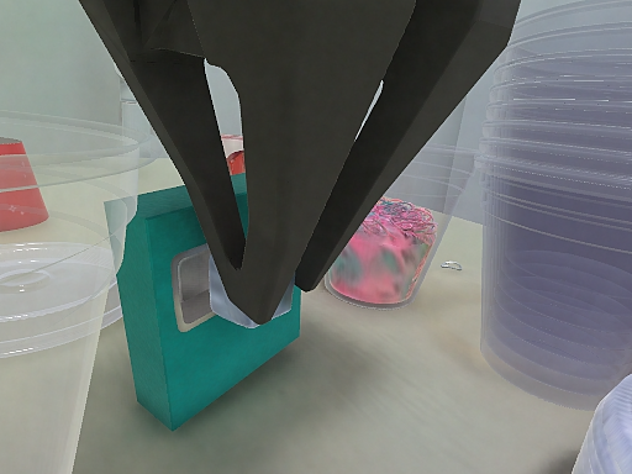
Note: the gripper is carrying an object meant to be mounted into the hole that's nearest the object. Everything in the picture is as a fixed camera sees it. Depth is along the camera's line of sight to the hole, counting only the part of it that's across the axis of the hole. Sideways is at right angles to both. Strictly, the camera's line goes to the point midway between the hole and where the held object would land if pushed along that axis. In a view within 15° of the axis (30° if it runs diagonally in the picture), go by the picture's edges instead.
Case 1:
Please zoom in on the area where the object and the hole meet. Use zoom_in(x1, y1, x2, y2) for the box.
zoom_in(130, 170, 310, 350)
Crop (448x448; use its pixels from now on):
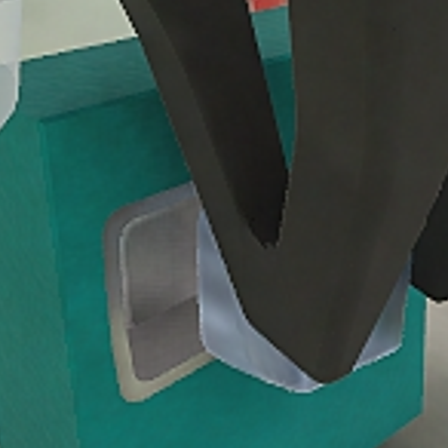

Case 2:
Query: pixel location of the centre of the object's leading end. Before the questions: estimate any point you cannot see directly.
(253, 260)

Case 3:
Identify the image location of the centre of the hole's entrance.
(202, 275)

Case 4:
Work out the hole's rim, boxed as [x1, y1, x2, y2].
[115, 169, 271, 390]

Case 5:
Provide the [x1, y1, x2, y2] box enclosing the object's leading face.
[189, 177, 312, 350]

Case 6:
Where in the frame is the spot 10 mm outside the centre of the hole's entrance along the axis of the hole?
(260, 303)

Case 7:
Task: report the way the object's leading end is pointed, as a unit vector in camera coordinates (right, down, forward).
[-0.79, -0.21, 0.58]

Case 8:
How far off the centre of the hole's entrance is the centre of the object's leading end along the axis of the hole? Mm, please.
2.6 mm

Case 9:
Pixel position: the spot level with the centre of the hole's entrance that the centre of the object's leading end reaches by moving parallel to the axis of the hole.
(239, 253)

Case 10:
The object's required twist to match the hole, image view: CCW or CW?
CCW

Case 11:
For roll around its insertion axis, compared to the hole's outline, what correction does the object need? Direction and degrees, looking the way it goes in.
Counterclockwise 7.5°

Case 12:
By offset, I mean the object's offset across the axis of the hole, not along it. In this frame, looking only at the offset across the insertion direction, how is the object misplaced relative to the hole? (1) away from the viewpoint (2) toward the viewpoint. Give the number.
1

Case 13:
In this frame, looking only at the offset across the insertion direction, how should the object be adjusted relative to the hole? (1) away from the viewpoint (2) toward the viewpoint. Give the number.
2

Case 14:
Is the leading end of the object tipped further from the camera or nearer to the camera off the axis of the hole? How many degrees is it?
Further, 3.1 deg

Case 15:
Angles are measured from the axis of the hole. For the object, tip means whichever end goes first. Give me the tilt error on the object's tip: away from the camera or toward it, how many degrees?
Away from the camera, 3.1°

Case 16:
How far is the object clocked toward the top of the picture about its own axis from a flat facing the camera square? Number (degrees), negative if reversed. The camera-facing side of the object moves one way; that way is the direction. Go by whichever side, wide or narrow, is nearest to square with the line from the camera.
-29.2
